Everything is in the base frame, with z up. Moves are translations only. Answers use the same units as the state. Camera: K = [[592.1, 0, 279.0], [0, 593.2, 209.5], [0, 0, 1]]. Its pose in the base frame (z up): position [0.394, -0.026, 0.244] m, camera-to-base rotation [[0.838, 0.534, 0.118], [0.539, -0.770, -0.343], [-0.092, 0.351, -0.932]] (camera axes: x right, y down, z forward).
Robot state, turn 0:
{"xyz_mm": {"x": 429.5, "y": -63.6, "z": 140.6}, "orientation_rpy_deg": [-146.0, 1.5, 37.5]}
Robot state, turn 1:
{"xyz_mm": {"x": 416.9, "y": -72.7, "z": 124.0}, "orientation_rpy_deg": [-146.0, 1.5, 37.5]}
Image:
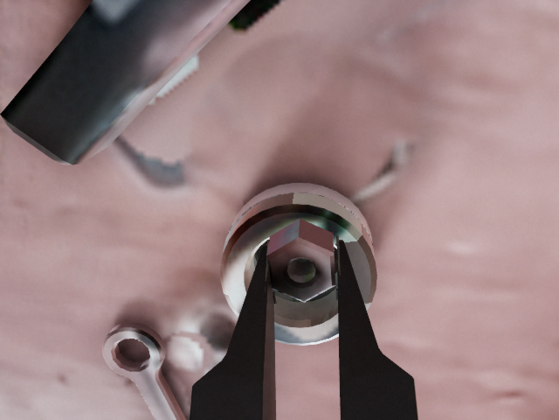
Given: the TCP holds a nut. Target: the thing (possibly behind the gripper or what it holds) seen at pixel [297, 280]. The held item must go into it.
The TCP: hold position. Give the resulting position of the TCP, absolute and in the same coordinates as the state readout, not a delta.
{"x": 416.9, "y": -72.7, "z": 124.0}

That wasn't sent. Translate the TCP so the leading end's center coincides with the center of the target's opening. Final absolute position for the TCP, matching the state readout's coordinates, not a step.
{"x": 421.8, "y": -82.9, "z": 117.6}
